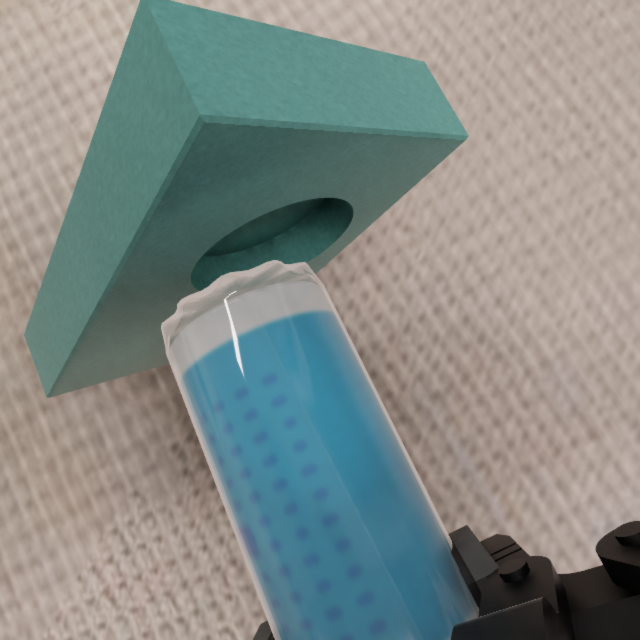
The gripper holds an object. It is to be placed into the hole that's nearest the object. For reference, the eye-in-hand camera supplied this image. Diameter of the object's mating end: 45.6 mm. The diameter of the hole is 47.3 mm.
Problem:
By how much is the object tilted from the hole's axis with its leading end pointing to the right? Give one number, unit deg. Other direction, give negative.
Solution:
0.6

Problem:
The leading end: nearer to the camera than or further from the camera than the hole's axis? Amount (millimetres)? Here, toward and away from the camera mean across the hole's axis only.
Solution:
4.9 mm further

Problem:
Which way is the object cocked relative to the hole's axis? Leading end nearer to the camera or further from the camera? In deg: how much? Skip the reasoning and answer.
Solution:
4.9° further

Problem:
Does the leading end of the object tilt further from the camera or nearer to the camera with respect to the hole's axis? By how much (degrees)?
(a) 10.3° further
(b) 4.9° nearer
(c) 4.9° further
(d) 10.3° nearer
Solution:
c
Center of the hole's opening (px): [274, 250]
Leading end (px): [239, 301]
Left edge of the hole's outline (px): [193, 286]
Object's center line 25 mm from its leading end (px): [275, 383]
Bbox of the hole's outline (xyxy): [191, 198, 352, 292]
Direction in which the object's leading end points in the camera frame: [-0.42, -0.87, 0.27]
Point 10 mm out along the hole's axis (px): [290, 282]
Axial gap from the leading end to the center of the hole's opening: 7.5 mm
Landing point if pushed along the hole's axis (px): [228, 277]
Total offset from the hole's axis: 15.5 mm
